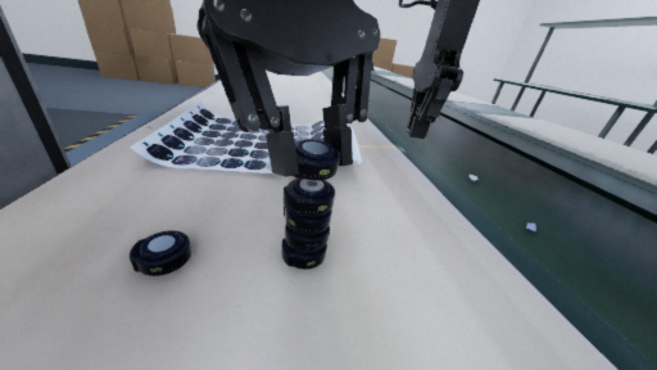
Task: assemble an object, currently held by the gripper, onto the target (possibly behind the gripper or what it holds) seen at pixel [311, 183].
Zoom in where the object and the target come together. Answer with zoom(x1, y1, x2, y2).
zoom(230, 120, 360, 250)
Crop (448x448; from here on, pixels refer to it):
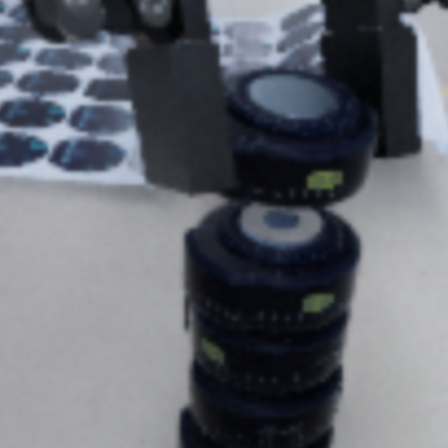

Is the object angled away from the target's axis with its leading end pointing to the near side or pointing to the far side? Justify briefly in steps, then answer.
If it were straight, the object would be seen about 64° from end-on
It's seen about 59° from end-on
Its tail end leans 64 - 59 = 5° to the near side, so its leading end points to the far side
Answer: far side

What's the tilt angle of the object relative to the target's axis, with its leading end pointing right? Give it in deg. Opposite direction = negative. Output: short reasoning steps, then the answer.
Leading end at (277, 161)
10 mm back along its center line: (285, 107)
If it were straight, that would be at (282, 105)
The difference has a component of 2.7 px right
At about 6.28 px/mm, that's 2.7 / 6.28 = 0.4 mm
Its tail end leans asin(0.4 / 10) = 2° that way, so its leading end points left
Answer: -2

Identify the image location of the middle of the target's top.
(281, 218)

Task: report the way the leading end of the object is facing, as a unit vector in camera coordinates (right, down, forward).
[-0.17, 0.81, 0.56]

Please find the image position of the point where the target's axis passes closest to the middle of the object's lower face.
(287, 162)

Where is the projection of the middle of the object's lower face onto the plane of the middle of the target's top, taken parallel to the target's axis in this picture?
(271, 217)
